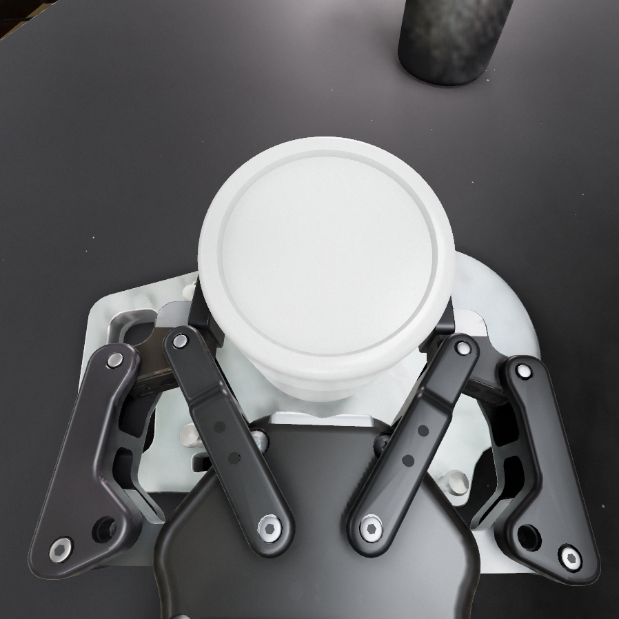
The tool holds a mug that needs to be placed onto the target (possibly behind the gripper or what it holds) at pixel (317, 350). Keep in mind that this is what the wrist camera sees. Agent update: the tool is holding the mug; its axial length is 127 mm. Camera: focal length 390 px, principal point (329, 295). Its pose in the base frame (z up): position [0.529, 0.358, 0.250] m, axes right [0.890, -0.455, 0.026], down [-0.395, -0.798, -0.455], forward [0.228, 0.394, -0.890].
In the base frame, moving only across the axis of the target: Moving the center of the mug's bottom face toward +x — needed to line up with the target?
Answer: No
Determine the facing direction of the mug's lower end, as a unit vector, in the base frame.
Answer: [0.09, 0.21, -0.97]
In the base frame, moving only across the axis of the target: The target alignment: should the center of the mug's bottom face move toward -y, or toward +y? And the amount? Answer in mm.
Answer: -y, 6 mm
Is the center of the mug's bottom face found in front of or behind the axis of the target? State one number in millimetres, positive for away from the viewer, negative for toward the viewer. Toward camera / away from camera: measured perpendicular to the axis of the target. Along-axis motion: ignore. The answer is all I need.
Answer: +8
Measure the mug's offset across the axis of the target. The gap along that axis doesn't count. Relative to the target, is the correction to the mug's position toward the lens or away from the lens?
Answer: Toward the lens
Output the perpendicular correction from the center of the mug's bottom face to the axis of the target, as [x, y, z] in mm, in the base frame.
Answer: [-5.6, -6.0, 0.0]
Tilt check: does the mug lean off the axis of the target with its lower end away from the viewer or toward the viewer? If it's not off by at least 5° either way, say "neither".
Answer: Away
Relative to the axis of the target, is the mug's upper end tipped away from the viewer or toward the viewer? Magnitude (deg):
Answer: Toward, 13.0°
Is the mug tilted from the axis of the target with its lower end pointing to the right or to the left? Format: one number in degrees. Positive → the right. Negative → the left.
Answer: -0.5
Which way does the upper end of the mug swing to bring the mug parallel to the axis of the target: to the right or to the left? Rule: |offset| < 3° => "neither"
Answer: neither
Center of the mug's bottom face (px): (321, 325)
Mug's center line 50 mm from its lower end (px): (322, 307)
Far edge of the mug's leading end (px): (321, 256)
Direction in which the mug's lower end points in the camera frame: [-0.04, 0.24, 0.97]
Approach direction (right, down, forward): [-0.03, 0.45, 0.89]
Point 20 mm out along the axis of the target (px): (316, 339)
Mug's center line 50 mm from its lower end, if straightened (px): (321, 284)
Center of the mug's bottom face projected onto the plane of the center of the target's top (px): (320, 338)
